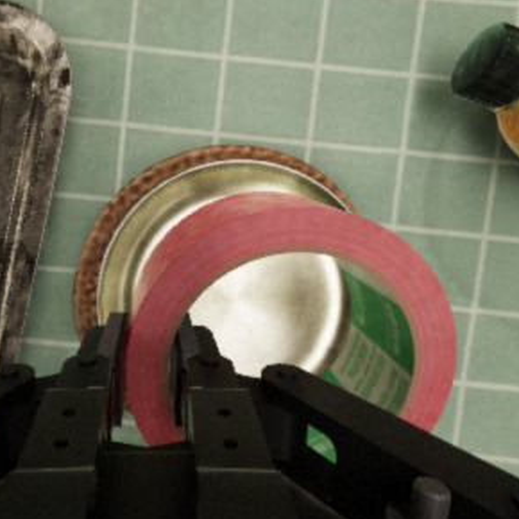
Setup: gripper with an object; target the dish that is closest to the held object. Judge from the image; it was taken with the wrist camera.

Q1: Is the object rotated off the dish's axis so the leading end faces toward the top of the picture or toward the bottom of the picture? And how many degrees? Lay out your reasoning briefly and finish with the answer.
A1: Leading end at (257, 318)
30 mm back along its center line: (278, 353)
If it were straight, that would be at (278, 338)
The difference has a component of 14.8 px toward the bottom of the picture
At about 2.95 px/mm, that's 14.8 / 2.95 = 5.0 mm
Its rear end leans asin(5.0 / 30) = 10° that way, so its leading end points toward the top of the picture
=> up, 10°
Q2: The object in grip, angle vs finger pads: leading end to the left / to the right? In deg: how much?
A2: 0°
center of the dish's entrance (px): (239, 304)
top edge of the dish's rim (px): (241, 164)
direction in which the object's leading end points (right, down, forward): [0.00, -0.22, 0.97]
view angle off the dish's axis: 16°
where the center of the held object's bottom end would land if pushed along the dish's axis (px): (240, 301)
